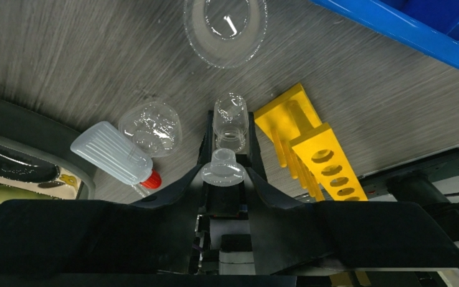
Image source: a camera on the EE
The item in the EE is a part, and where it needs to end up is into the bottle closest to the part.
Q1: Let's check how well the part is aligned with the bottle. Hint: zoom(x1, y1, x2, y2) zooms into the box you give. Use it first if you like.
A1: zoom(180, 90, 280, 190)
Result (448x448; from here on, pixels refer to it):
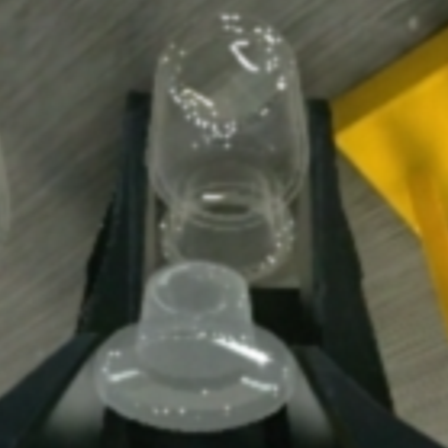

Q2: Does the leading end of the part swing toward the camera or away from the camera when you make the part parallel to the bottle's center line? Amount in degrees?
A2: away, 5°

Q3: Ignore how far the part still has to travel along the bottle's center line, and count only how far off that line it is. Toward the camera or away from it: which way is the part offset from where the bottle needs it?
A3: Toward

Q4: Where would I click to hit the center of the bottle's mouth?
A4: [227, 241]

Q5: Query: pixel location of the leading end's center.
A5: [197, 292]

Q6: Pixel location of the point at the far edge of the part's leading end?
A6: [197, 321]

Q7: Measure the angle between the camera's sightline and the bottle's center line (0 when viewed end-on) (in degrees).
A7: 44°

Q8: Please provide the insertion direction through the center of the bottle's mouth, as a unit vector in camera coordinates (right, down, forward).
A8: [0.00, -0.69, 0.72]

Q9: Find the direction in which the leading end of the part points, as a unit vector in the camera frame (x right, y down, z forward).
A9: [0.00, -0.76, 0.66]

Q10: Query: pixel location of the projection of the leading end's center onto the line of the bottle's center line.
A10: [227, 323]

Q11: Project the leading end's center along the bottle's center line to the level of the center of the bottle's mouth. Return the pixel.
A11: [200, 210]

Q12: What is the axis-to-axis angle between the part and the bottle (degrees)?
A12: 5°
